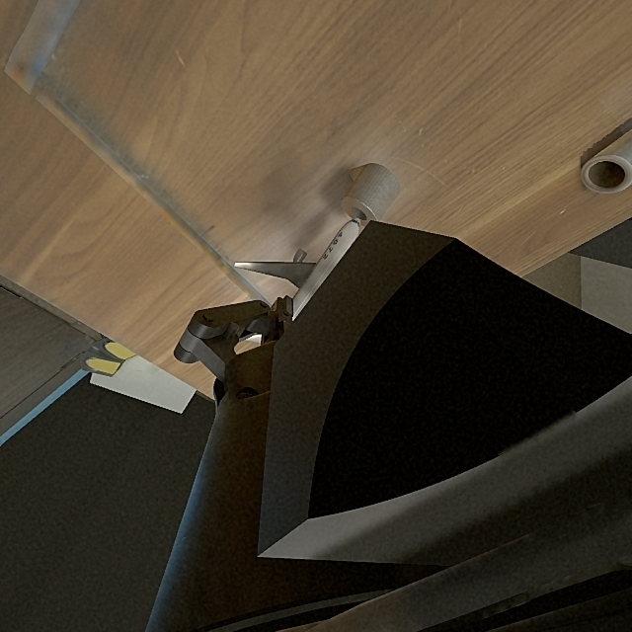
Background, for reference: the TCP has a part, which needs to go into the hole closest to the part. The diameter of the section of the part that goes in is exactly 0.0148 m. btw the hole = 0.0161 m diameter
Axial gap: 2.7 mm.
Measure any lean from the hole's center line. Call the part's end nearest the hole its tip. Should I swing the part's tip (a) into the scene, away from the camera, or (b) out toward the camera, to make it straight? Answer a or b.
a

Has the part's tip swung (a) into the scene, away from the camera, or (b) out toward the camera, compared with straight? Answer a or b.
b

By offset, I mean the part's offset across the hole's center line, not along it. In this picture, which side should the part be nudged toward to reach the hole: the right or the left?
It should be nudged toward the left.
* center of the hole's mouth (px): (358, 213)
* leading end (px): (358, 218)
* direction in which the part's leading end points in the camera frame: [0.57, -0.80, -0.16]
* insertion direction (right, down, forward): [0.57, -0.81, -0.09]
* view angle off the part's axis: 73°
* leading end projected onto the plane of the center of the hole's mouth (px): (360, 215)
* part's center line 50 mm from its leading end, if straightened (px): (325, 266)
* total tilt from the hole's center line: 4°
